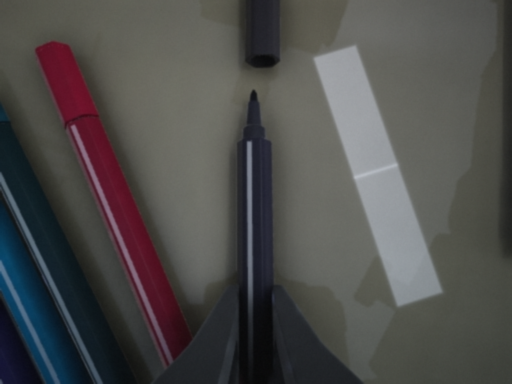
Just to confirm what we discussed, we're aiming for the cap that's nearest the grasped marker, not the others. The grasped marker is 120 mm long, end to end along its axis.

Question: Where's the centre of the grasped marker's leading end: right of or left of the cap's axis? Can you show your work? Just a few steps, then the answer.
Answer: Leading end at (253, 89), cap at (262, 61)
Gap along the axis ≈ 9.6 mm
Pushed straight in, it lands at (253, 60)
Its miss has a component of 8.9 px left
Scale that way ≈ 3.07 px/mm
Offset = 8.9 / 3.07 = 2.9 mm
=> left

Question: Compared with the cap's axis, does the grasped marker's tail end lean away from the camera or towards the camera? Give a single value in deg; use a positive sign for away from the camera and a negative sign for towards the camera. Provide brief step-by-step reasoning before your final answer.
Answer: If it were straight, the grasped marker would be seen about 68° from end-on
It's seen about 65° from end-on
Its tail end leans 68 - 65 = 3° towards the camera, so its leading end points away from the camera
=> -3

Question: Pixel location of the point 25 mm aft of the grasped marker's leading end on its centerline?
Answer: (254, 164)

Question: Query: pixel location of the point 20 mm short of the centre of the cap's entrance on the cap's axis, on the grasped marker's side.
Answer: (262, 121)

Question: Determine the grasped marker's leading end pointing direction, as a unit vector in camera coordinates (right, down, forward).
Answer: [-0.01, -0.99, 0.16]

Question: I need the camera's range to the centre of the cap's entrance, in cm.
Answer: 12.3 cm

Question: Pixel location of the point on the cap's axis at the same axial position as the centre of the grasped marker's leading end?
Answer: (262, 89)
